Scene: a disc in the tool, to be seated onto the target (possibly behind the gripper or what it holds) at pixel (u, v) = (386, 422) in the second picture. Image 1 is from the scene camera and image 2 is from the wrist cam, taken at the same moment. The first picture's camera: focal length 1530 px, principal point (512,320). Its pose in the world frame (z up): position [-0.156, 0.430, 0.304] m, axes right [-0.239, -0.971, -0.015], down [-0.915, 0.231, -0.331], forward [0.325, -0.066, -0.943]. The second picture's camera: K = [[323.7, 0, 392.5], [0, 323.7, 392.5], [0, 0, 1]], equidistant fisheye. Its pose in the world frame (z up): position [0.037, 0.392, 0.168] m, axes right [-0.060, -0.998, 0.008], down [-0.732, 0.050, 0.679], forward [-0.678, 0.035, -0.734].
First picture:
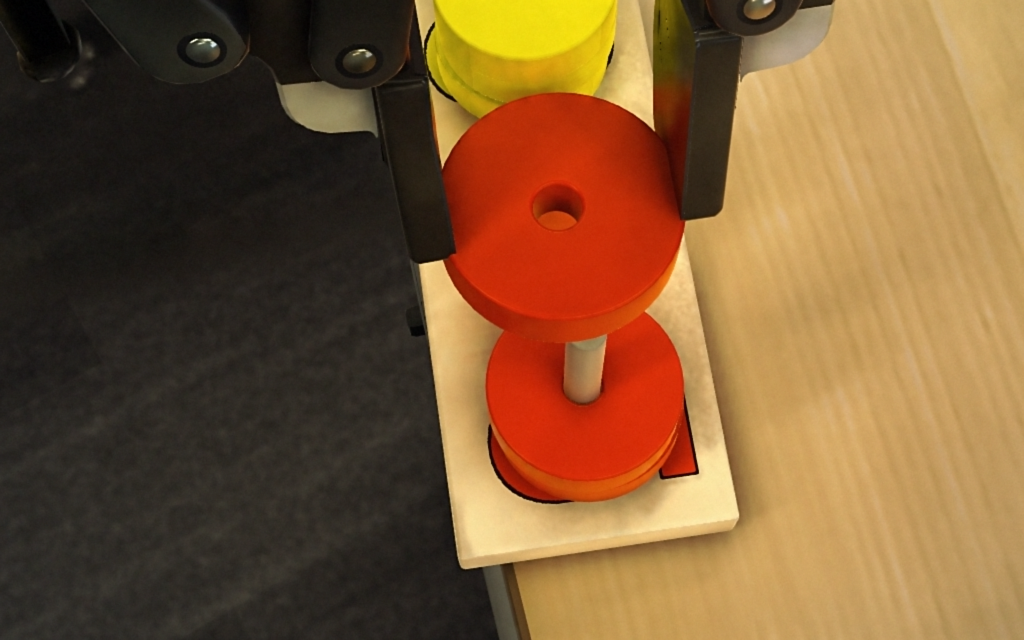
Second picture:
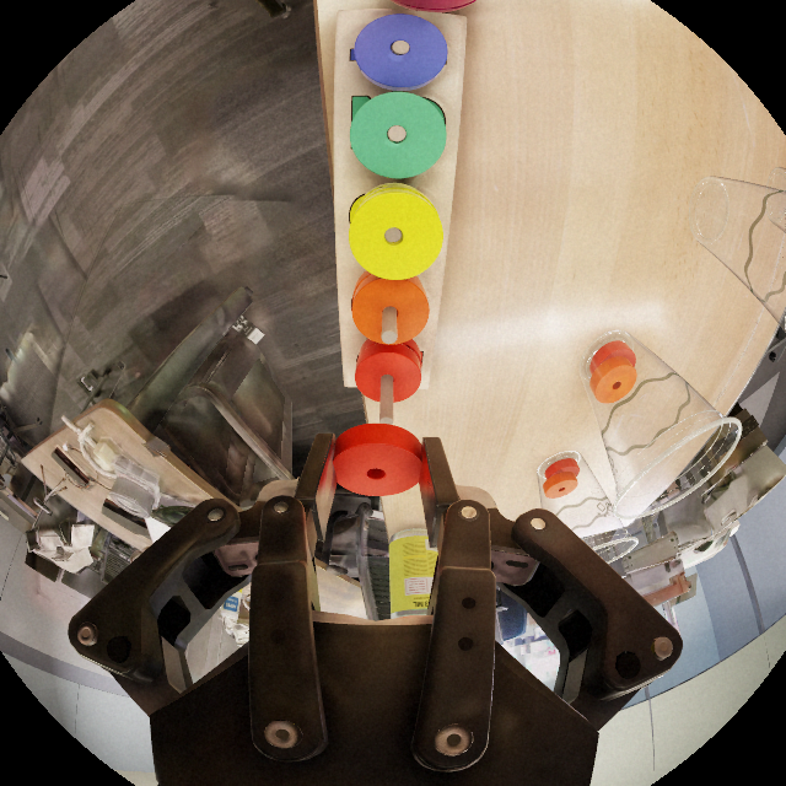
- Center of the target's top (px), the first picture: (586,330)
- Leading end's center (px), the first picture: (559,230)
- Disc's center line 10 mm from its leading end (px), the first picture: (560,202)
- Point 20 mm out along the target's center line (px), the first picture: (590,288)
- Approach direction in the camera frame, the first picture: [0.01, 0.33, 0.94]
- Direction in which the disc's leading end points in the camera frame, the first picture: [0.01, 0.35, 0.94]
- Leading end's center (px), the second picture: (377,452)
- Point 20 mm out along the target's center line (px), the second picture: (386,456)
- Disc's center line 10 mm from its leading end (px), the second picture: (377,472)
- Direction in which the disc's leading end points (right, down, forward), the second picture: [-0.02, -0.67, 0.75]
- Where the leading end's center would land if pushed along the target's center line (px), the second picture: (378,410)
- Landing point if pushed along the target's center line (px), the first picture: (557,286)

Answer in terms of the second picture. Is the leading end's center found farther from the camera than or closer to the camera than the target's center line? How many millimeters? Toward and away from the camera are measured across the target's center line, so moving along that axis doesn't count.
Closer, 8.3 mm

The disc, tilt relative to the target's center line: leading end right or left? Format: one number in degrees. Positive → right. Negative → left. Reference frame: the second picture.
-0.6

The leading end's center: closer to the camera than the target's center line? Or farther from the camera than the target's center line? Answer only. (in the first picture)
Farther

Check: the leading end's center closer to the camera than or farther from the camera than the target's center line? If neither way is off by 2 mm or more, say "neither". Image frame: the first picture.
Farther
